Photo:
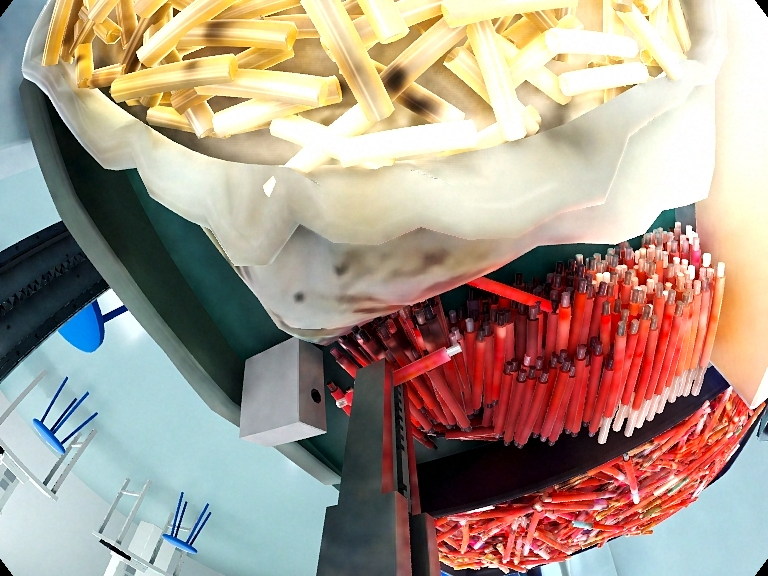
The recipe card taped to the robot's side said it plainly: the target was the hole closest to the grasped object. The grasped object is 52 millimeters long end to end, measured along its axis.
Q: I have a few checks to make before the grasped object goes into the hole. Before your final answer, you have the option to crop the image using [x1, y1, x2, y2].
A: [270, 360, 370, 460]
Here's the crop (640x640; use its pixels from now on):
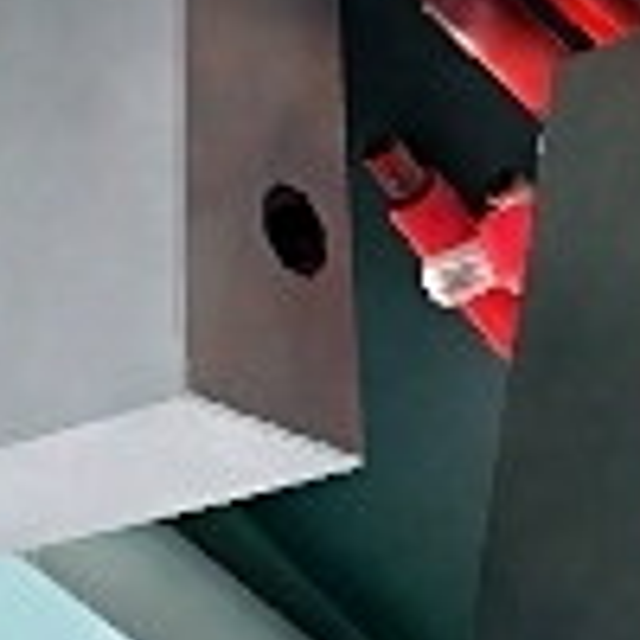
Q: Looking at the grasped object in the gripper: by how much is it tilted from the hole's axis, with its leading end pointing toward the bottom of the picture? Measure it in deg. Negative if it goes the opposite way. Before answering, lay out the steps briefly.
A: Leading end at (431, 285)
10 mm back along its center line: (569, 225)
If it were straight, that would be at (569, 239)
The difference has a component of 12.1 px toward the top of the picture
At about 16.85 px/mm, that's 12.1 / 16.85 = 0.7 mm
Its tail end leans asin(0.7 / 10) = 4° that way, so its leading end points toward the bottom of the picture
Answer: +4
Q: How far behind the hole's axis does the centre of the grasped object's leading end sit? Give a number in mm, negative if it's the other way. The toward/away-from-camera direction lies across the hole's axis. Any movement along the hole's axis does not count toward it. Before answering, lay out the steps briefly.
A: Leading end at (431, 285), hole at (295, 230)
Gap along the axis ≈ 11.3 mm
Pushed straight in, it lands at (287, 332)
Its miss has a component of 41.7 px toward the viewer
Scale that way ≈ 8.79 px/mm
Offset = 41.7 / 8.79 = 4.7 mm
Answer: -4.7
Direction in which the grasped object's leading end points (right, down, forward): [-0.86, 0.48, 0.19]
